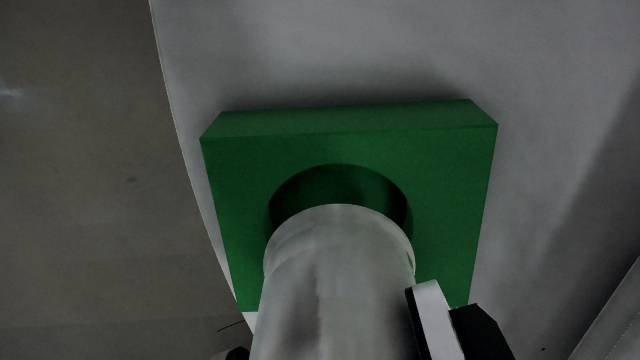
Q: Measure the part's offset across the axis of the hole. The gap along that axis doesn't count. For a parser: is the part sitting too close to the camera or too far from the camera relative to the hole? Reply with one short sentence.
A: It is too far from the camera.

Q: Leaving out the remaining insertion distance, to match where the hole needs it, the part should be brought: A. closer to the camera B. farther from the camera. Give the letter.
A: A
